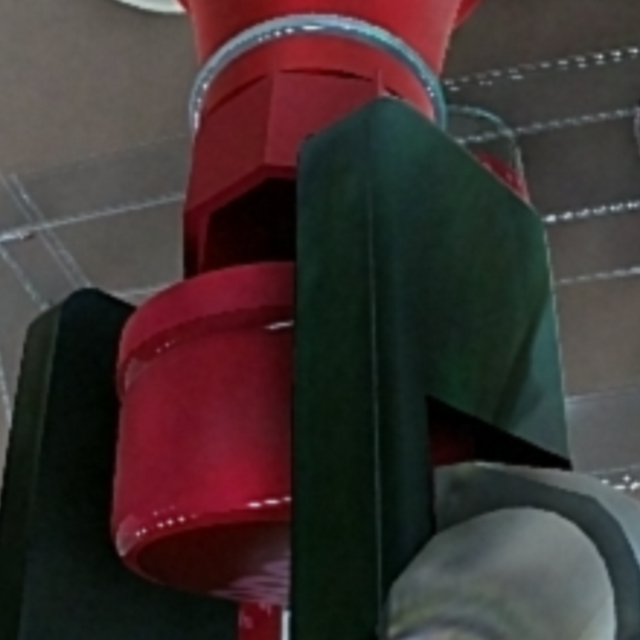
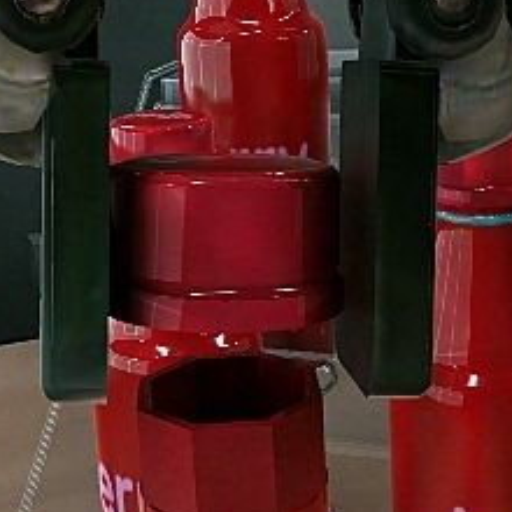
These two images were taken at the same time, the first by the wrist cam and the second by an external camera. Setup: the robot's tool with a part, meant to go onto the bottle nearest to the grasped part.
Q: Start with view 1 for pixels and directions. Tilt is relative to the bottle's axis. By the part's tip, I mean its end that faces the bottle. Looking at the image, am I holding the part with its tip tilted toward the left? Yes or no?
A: Yes
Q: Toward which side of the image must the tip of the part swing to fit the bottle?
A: Right
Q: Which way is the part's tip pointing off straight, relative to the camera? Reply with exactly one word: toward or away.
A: toward
